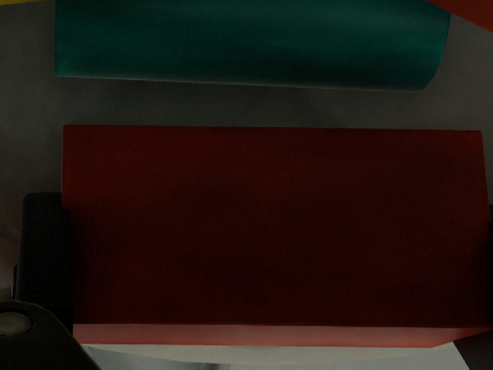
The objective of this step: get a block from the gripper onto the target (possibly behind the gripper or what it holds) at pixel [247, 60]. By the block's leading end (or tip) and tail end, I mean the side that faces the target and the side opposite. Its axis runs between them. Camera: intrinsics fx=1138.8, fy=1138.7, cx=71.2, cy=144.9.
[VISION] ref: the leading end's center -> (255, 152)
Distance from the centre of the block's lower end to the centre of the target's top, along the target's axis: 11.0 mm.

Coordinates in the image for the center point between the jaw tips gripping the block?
(256, 243)
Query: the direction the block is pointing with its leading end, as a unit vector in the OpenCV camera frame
[0.01, -0.96, 0.26]
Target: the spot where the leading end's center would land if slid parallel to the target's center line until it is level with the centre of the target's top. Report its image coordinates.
(250, 99)
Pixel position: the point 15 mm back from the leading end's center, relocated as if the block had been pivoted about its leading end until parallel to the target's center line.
(263, 232)
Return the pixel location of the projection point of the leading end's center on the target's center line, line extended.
(252, 113)
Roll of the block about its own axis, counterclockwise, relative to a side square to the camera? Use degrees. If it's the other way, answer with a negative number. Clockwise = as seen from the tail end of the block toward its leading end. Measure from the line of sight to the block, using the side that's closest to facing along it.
-10
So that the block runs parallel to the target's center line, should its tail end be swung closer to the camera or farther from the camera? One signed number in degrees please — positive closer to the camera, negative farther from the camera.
+24
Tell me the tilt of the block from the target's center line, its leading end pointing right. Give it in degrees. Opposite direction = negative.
+3
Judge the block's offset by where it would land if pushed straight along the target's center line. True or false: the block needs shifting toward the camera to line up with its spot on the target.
True
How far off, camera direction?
9.1 mm too far from the camera.
